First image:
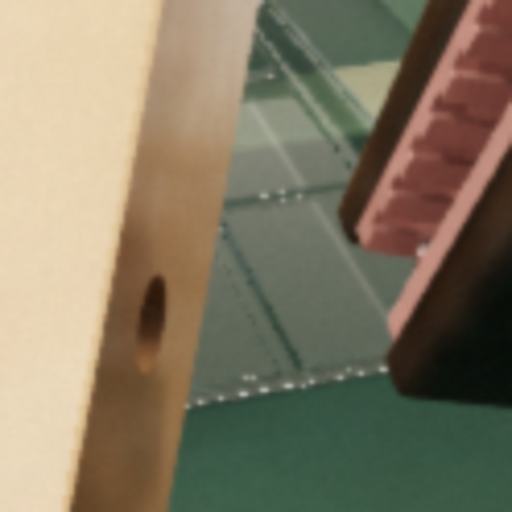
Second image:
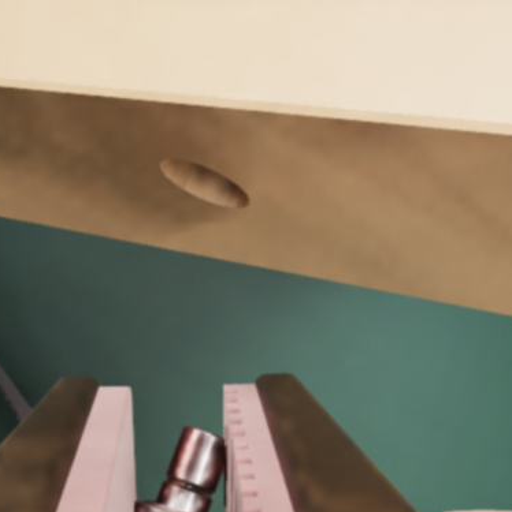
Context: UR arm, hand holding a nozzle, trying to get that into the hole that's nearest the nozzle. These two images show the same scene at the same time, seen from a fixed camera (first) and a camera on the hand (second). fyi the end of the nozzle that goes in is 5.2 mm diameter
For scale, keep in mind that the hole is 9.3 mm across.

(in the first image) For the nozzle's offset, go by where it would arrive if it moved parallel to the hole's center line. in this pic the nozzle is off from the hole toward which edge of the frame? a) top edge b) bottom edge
a

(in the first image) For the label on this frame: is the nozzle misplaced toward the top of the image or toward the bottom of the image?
Top

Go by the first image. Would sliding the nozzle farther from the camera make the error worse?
Yes
